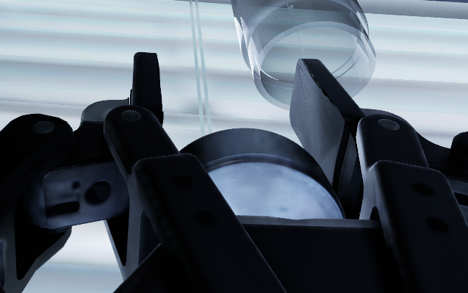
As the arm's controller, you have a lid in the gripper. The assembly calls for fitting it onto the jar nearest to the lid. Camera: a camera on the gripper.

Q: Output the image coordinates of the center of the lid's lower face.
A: (239, 209)
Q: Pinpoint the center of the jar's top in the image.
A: (314, 69)
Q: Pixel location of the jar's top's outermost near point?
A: (305, 22)
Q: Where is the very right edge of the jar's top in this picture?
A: (376, 56)
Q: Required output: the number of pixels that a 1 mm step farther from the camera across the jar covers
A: 2.3
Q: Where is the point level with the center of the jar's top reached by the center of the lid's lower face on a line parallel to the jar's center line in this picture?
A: (220, 73)
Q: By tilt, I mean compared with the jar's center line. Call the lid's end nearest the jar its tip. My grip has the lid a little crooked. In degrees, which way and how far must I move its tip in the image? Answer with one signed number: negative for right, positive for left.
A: -7°
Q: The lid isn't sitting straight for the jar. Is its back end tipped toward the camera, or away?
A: Toward
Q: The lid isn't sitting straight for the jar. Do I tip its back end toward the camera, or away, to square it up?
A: Away
